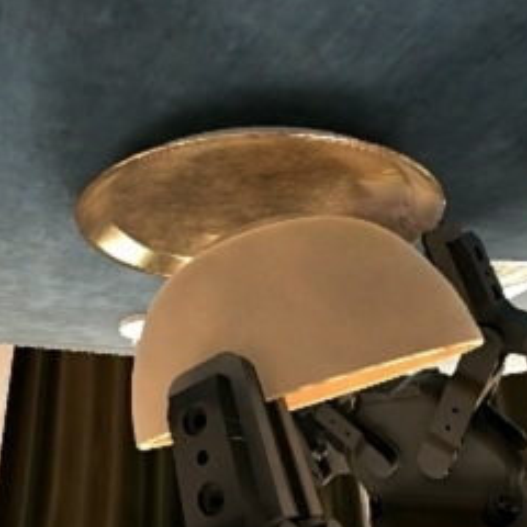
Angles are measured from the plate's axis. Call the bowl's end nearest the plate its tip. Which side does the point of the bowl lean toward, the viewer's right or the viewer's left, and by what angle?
The viewer's left, 15°
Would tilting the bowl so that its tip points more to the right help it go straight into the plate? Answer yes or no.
yes
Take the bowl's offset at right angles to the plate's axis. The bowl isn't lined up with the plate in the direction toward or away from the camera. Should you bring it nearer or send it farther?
Farther
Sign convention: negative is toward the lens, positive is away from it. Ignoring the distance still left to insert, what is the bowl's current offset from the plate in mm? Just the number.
-9
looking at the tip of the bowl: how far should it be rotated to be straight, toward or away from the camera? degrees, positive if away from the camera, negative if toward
+2°
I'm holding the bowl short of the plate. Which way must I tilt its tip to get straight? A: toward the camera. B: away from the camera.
B
